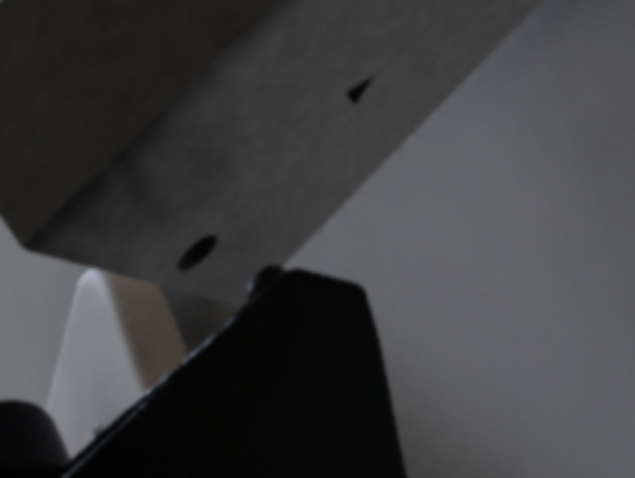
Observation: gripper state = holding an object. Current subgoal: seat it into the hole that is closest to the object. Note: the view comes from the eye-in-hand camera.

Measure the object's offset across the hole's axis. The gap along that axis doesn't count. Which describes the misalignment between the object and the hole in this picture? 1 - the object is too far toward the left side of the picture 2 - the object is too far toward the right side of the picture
2
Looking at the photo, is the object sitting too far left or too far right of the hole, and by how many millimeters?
Too far right, 4 mm
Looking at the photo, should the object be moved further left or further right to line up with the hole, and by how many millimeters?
Further left, 4 mm
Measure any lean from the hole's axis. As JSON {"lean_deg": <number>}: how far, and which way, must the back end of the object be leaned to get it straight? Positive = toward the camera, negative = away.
{"lean_deg": 8}
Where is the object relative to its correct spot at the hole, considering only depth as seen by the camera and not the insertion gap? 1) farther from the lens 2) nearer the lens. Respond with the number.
2
